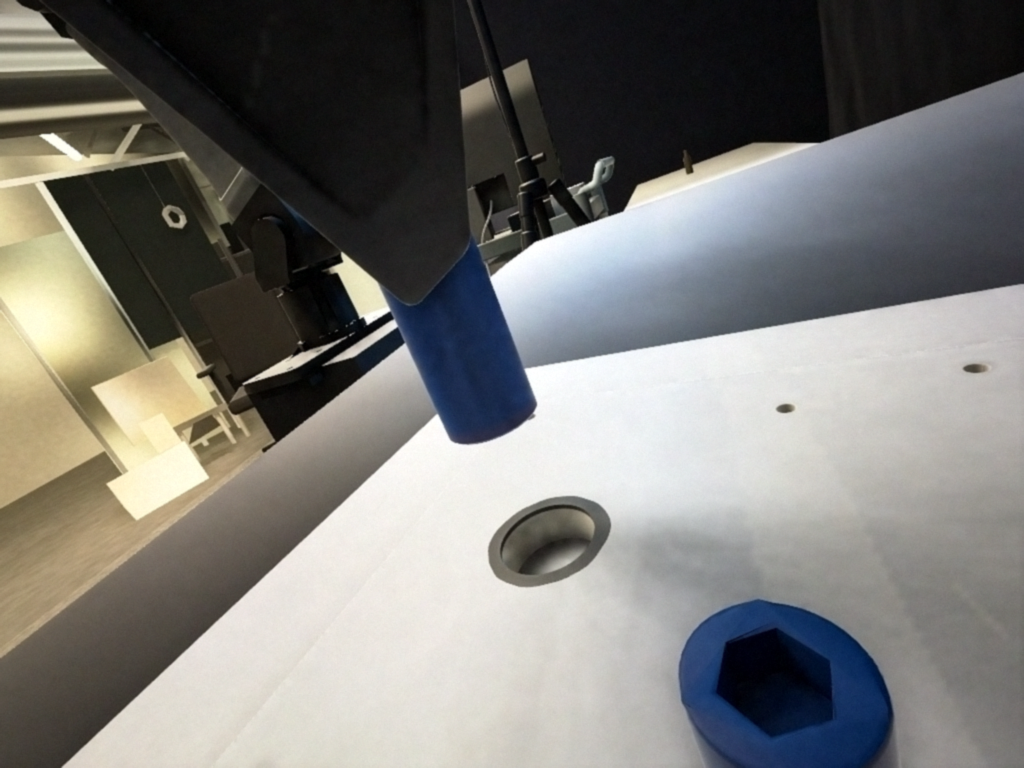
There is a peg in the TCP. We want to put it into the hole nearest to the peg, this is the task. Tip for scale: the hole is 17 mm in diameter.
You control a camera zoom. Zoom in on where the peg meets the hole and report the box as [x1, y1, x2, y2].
[290, 190, 780, 680]
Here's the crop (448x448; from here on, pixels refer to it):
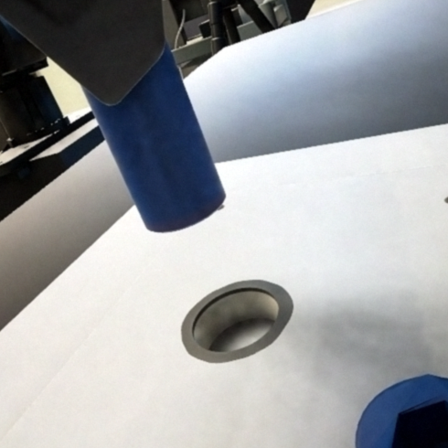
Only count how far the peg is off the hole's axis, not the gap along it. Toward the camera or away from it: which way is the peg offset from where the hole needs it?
Away
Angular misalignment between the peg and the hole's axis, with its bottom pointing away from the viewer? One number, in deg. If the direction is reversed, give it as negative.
-1
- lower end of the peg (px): [186, 210]
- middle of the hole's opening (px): [234, 317]
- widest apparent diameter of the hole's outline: 91 px
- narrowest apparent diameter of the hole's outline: 58 px
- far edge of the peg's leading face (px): [180, 197]
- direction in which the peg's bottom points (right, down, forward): [0.35, 0.88, 0.32]
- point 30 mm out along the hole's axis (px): [176, 178]
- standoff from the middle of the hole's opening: 21.4 mm
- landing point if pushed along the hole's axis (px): [223, 301]
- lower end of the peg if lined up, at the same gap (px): [194, 221]
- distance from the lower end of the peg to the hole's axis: 6.1 mm
